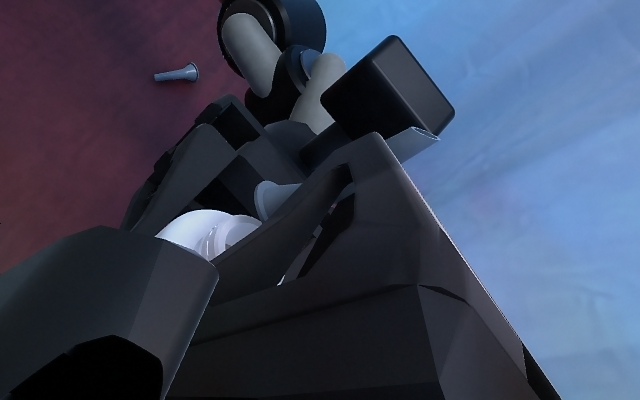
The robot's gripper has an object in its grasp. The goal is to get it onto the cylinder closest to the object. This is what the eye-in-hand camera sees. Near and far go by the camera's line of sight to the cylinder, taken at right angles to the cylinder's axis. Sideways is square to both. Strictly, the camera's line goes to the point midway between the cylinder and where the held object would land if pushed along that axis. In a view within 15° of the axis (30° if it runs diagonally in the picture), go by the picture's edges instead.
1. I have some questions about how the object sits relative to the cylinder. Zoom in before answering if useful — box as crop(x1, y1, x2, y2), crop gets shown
crop(140, 50, 450, 360)
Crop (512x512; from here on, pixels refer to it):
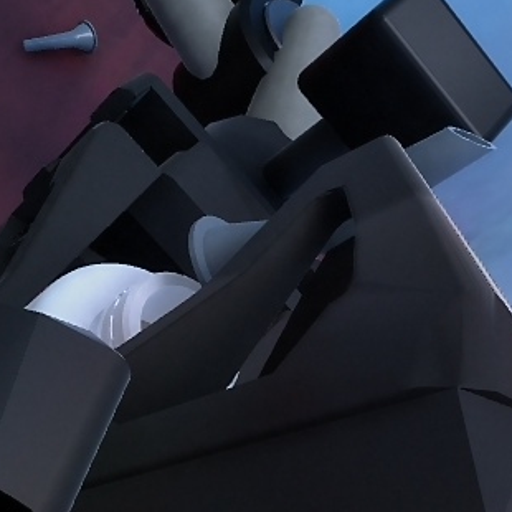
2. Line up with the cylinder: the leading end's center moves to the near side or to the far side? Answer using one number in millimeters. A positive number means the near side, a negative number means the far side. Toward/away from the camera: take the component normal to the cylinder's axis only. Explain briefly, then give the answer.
Leading end at (231, 275), cylinder at (187, 334)
Gap along the axis ≈ 8.5 mm
Pushed straight on, it lands at (202, 295)
Its miss has a component of 34.2 px to the far side
Scale that way ≈ 4.03 px/mm
Offset = 34.2 / 4.03 = 8.5 mm
Answer: 8.5
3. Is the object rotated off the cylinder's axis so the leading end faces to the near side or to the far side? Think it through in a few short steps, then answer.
If it were straight, the object would be seen about 49° from end-on
It's seen about 63° from end-on
Its tail end leans 63 - 49 = 14° to the far side, so its leading end points to the near side
Answer: near side
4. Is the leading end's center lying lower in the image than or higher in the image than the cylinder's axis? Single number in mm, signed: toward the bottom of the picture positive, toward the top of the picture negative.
-4.4
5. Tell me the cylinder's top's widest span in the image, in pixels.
144
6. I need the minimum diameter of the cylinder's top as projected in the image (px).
107
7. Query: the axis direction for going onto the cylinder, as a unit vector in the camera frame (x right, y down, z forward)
[-0.67, 0.45, 0.58]
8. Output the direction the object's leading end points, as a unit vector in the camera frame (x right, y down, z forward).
[-0.81, 0.46, 0.36]
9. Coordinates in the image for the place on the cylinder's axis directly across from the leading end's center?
(217, 315)
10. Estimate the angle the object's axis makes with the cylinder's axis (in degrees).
15
